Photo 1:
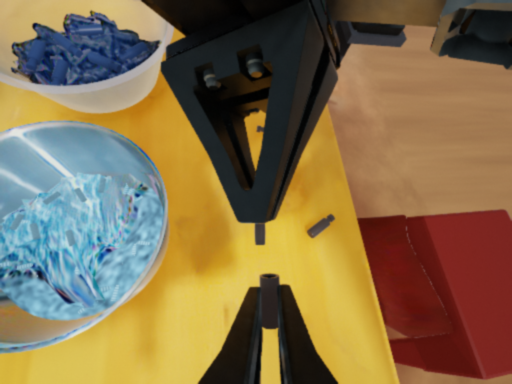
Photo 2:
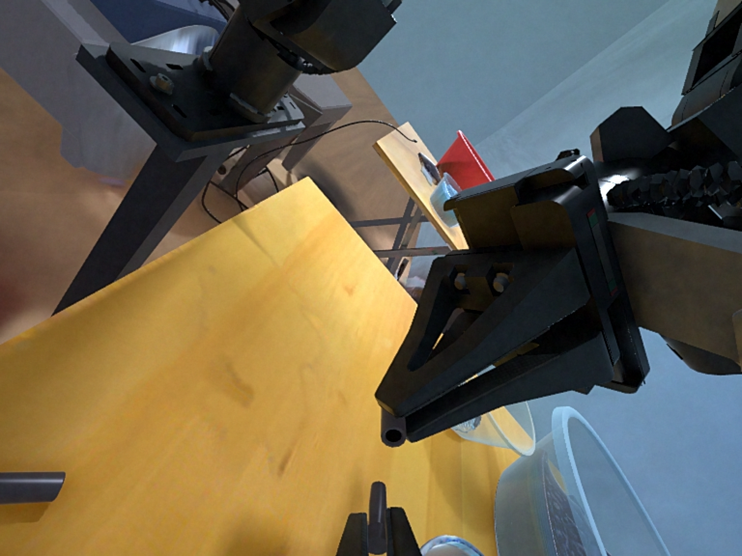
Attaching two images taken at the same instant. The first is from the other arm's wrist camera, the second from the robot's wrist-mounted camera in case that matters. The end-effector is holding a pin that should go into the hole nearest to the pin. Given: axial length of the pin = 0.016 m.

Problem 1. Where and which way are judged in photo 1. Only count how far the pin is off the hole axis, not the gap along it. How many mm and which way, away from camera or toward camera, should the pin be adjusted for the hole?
7 mm toward the camera.

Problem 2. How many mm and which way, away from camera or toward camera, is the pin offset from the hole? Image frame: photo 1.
7 mm away from the camera.

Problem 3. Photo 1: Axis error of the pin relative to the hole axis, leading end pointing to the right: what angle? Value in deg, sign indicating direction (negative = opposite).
0

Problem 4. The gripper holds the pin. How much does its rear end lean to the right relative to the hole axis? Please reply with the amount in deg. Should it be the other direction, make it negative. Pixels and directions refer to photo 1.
0
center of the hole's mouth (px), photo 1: x=269, y=275
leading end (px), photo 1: x=260, y=244
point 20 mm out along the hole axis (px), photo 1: x=268, y=228
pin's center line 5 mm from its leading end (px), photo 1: x=260, y=233
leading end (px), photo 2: x=378, y=486
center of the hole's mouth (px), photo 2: x=393, y=437
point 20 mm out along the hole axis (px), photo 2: x=395, y=495
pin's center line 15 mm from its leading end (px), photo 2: x=376, y=541
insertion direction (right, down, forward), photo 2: [0.05, -0.30, 0.95]
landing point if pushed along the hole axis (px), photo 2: x=379, y=452
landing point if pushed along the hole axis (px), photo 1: x=260, y=271
